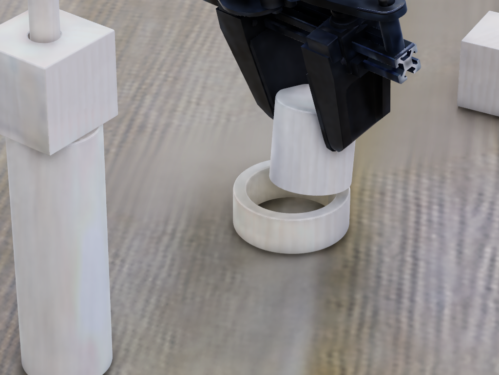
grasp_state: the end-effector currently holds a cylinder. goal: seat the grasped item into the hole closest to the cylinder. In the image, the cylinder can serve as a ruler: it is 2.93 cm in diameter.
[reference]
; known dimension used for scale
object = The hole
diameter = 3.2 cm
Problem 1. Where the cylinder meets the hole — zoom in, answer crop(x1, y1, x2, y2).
crop(220, 70, 430, 280)
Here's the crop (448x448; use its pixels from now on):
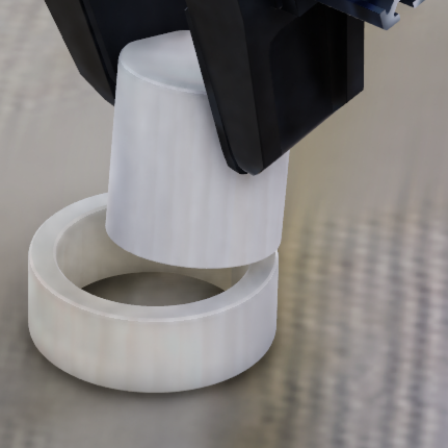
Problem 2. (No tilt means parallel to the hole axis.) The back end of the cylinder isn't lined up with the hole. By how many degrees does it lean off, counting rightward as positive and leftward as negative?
+4°
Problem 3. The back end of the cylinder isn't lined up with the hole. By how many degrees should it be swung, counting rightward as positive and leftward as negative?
-4°
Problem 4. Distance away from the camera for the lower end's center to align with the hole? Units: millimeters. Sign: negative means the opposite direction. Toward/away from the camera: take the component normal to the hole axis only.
+1.6
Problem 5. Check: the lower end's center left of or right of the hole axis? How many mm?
Right, 6.5 mm
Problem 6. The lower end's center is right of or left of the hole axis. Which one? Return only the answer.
Right
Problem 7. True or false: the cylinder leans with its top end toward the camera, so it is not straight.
False
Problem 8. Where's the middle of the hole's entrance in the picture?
[153, 251]
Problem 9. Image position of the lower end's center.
[193, 233]
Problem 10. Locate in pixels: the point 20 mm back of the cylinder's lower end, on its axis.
[202, 121]
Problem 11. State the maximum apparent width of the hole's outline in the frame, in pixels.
196 px
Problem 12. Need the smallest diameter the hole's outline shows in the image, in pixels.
104 px
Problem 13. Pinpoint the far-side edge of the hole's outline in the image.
[154, 199]
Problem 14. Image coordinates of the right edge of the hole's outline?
[252, 252]
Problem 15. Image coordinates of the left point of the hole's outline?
[55, 249]
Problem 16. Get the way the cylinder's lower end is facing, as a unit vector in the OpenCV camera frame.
[-0.07, 0.92, 0.39]
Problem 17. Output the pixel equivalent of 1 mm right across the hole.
6.0
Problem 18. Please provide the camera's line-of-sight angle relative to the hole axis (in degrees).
58°
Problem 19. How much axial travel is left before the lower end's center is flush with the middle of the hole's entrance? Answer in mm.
4.5 mm
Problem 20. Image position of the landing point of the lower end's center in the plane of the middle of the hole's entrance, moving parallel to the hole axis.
[192, 256]
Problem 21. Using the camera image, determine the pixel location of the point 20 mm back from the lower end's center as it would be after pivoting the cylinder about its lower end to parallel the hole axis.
[195, 129]
